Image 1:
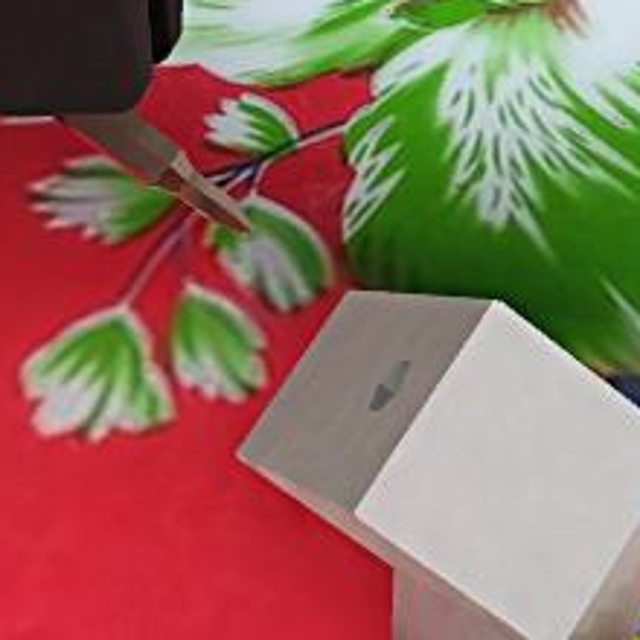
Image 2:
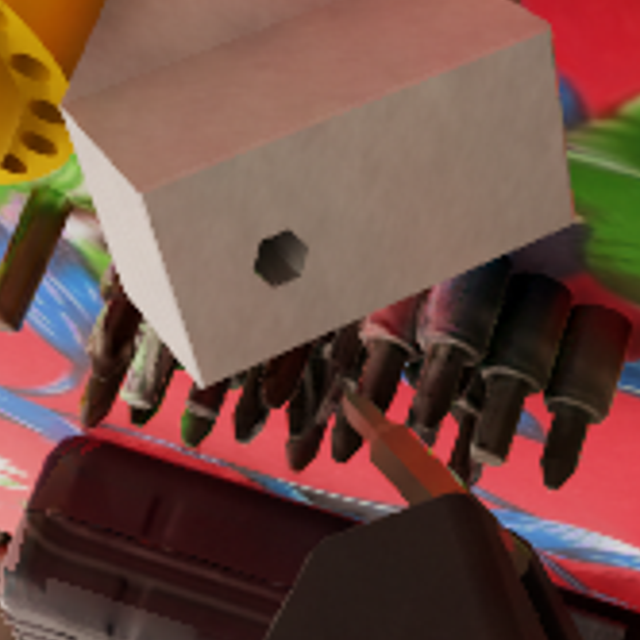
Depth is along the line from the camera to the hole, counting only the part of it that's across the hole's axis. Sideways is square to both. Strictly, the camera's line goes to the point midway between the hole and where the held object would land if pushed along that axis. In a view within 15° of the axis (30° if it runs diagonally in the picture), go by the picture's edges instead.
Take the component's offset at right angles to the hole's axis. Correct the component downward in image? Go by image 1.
Yes
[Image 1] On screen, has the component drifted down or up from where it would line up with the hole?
Up
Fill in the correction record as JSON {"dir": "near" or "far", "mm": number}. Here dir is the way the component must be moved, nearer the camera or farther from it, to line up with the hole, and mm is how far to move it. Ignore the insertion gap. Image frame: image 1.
{"dir": "far", "mm": 2.7}
